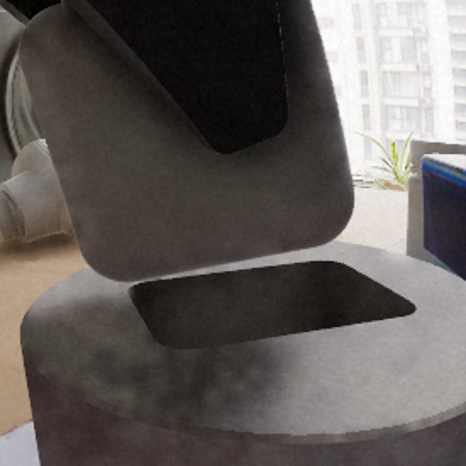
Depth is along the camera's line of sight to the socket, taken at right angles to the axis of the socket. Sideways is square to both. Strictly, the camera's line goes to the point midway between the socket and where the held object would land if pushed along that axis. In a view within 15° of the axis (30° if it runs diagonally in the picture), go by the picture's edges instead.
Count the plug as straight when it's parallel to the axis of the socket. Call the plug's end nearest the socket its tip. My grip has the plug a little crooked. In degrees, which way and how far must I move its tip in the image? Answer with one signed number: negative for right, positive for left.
8.7°
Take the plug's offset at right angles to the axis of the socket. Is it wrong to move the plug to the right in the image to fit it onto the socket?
No
